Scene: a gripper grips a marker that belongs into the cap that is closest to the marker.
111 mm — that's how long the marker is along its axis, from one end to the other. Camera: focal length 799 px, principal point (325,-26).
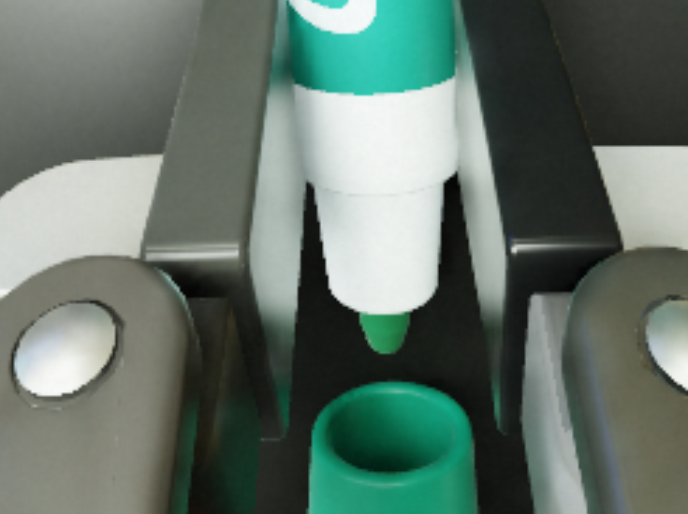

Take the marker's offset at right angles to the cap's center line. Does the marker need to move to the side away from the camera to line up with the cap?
No

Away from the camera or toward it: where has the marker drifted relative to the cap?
Away from it

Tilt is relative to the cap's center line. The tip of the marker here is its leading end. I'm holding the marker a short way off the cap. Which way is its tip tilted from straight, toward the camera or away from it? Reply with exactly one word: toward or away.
away

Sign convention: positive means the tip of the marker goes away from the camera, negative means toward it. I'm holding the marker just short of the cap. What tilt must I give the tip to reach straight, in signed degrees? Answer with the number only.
-5

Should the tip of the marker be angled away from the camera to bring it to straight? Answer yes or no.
no
